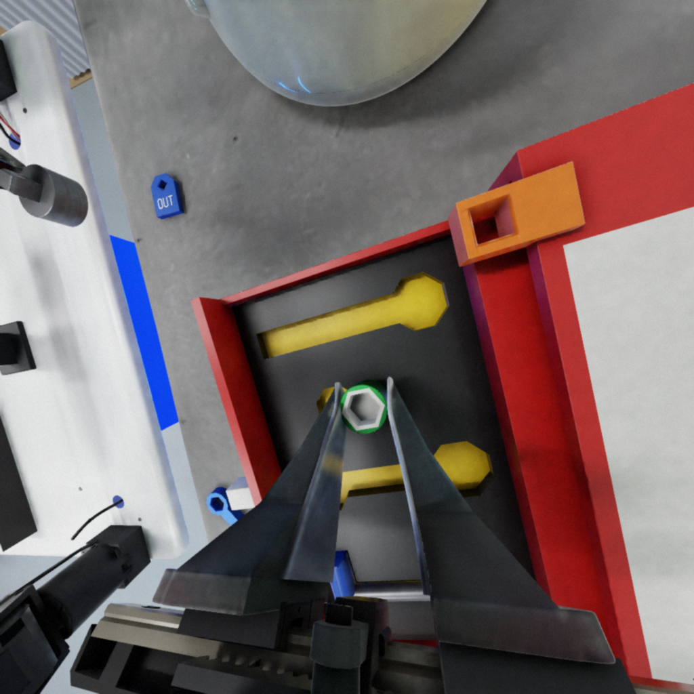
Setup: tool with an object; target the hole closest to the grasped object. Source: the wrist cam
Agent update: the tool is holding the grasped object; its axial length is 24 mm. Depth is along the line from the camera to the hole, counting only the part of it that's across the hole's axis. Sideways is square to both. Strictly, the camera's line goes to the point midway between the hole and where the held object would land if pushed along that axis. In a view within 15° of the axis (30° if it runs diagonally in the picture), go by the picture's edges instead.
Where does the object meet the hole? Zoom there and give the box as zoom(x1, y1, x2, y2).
zoom(260, 330, 450, 520)
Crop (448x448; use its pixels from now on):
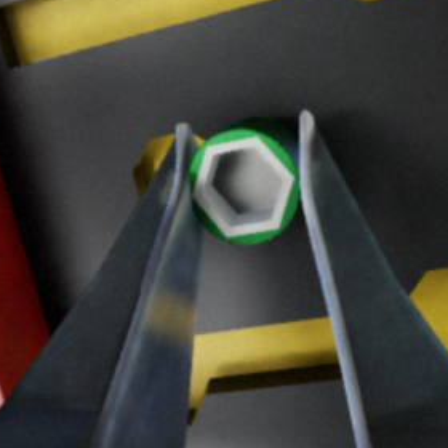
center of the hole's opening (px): (182, 181)
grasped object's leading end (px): (257, 164)
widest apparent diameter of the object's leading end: 97 px
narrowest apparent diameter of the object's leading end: 92 px
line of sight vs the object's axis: 13°
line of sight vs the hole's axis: 25°
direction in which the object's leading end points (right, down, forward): [0.22, 0.04, 0.98]
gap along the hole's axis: 4 mm
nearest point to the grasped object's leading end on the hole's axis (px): (178, 187)
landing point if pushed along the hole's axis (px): (258, 159)
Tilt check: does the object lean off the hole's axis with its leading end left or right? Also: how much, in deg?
right, 5°
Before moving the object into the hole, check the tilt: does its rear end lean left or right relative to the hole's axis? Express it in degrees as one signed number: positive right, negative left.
-5
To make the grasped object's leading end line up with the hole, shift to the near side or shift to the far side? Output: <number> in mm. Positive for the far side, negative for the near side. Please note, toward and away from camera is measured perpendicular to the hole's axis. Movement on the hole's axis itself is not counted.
+14
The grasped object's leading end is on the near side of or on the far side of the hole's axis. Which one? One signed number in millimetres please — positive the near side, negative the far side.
+14
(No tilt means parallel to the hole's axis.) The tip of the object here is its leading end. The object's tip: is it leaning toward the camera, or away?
away
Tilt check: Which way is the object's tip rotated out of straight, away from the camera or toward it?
The tip is rotated 7° away from the camera.
